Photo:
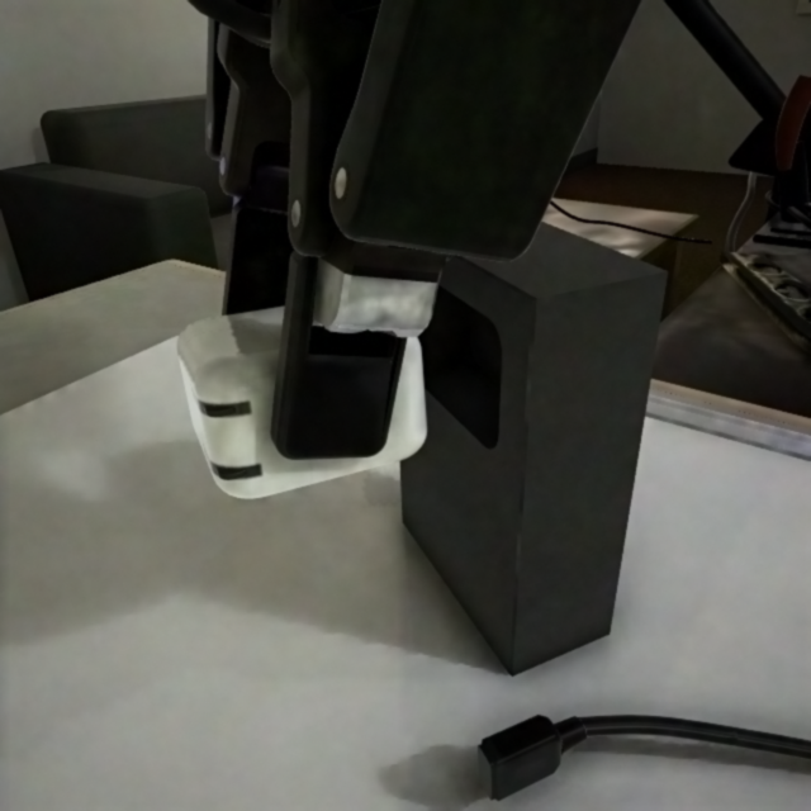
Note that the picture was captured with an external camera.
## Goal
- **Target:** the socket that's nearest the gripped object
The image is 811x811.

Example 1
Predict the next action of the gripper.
Twist the gripped object 8.2° clockwise, as seen from its tail end. Then push it straight in.

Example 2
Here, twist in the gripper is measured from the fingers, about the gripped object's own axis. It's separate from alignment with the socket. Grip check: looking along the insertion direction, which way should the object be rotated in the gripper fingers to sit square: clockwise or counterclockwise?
Clockwise

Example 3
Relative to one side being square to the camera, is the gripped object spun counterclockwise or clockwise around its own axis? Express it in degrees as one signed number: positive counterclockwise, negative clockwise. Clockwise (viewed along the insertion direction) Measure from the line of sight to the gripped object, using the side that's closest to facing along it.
-19.6

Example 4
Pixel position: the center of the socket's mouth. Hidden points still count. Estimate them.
[447, 353]

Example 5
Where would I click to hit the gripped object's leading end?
[394, 366]

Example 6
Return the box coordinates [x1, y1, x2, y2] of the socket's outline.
[404, 262, 502, 459]

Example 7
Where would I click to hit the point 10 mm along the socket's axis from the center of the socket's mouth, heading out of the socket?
[409, 362]

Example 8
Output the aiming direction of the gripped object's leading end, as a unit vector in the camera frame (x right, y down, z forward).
[0.91, -0.21, 0.34]

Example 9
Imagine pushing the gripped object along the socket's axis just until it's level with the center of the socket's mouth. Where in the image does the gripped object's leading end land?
[447, 354]

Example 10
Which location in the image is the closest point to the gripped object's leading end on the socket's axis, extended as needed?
[394, 366]
